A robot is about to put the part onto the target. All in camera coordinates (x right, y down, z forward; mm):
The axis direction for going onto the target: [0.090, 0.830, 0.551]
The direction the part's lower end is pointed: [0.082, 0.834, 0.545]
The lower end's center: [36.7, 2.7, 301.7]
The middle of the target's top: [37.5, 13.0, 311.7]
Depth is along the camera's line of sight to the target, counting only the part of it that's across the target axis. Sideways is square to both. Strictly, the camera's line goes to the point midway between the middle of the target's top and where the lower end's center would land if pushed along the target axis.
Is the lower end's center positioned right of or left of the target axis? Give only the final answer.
right
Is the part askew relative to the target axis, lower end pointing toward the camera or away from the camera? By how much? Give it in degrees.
0°
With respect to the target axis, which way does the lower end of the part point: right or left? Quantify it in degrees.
0°
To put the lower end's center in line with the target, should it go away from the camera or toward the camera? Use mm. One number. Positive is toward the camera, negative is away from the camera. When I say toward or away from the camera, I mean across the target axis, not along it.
-2.5
